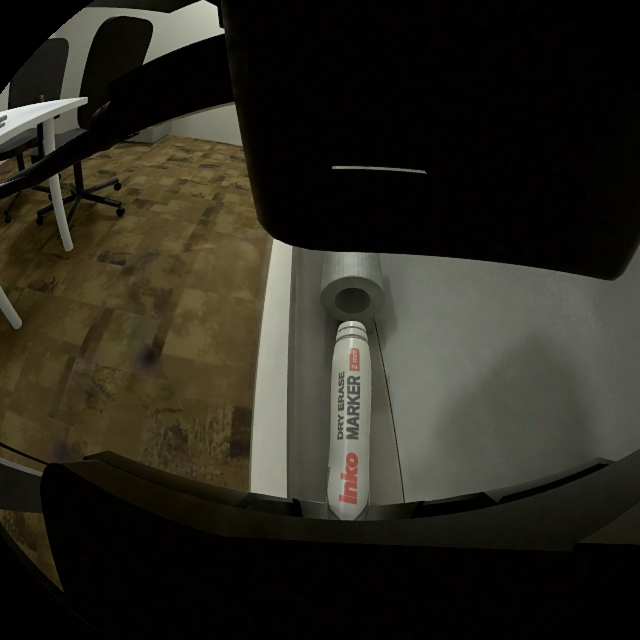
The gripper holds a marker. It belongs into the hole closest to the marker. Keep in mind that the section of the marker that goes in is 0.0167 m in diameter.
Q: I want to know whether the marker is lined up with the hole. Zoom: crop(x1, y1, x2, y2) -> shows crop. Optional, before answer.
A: crop(260, 230, 500, 470)
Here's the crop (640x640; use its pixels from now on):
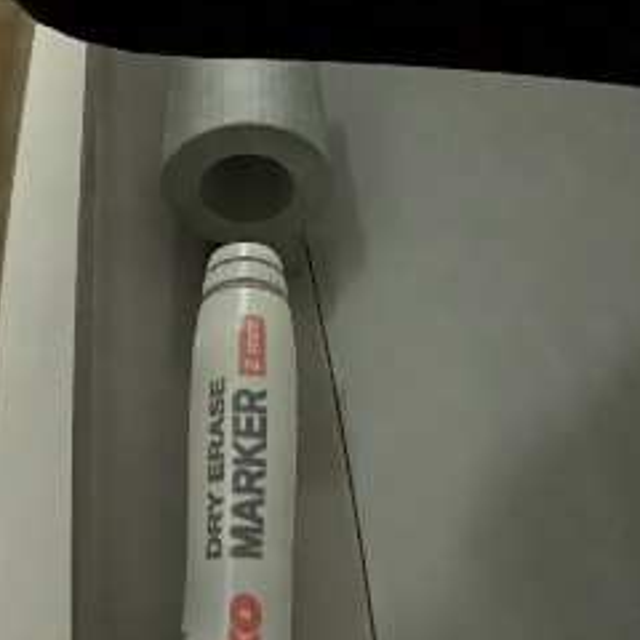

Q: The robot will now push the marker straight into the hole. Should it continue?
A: Not yet. Tilt the marker's back end 2° toward the camera, pivoting on its leading end. Then slide it straight in.
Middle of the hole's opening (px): [247, 189]
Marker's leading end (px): [244, 264]
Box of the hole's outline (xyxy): [199, 154, 294, 222]
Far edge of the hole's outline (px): [247, 222]
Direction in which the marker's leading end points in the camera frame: [0.07, -0.77, 0.63]
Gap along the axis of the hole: 19.5 mm
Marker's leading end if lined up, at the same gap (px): [247, 267]
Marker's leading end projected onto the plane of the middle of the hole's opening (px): [244, 187]
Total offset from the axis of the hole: 0.9 mm
